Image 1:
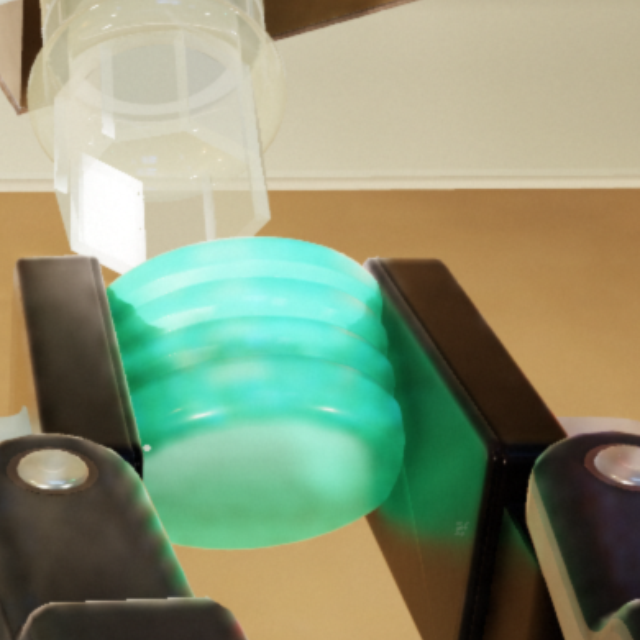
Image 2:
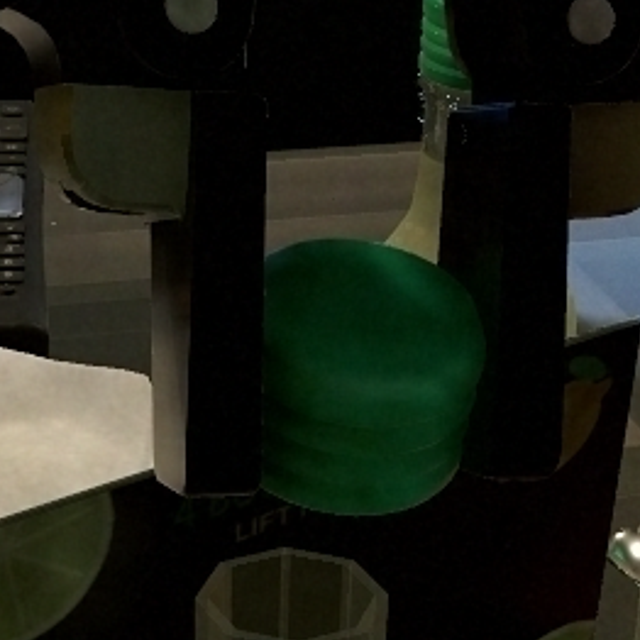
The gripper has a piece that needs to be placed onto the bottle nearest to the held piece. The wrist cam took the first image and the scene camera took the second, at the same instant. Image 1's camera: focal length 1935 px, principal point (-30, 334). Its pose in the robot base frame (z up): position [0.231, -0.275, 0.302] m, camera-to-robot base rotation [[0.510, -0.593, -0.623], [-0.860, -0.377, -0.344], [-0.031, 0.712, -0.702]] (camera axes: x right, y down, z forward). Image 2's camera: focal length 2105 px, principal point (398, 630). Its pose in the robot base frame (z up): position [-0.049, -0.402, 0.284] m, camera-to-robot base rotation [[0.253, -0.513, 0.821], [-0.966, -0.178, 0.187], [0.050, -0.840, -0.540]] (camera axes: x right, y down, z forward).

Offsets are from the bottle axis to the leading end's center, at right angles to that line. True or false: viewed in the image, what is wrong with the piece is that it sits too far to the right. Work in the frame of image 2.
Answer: True

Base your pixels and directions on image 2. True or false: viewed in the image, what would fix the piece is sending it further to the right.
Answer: False

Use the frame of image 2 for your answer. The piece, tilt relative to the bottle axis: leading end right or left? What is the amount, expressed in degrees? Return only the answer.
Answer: 6.7° left

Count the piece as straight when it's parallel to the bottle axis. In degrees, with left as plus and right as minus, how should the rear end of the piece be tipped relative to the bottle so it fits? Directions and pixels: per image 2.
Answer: +6.7°

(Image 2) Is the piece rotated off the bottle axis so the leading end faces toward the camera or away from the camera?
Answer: Away

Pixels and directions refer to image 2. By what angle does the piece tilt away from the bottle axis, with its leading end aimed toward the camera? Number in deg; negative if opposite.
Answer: -11.6

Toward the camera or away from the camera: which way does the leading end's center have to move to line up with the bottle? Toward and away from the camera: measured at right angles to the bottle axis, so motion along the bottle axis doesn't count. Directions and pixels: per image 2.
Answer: Toward
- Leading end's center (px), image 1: (232, 315)
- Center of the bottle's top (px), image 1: (162, 203)
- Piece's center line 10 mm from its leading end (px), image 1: (244, 416)
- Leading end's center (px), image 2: (338, 437)
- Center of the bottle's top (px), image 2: (292, 596)
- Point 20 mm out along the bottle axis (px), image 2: (296, 429)
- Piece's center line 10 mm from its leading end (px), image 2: (353, 361)
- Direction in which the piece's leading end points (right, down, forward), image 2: [-0.17, 0.71, 0.69]
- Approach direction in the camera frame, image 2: [-0.05, 0.84, 0.54]
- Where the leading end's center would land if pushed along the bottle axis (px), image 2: (332, 579)
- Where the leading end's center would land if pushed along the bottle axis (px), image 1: (220, 184)
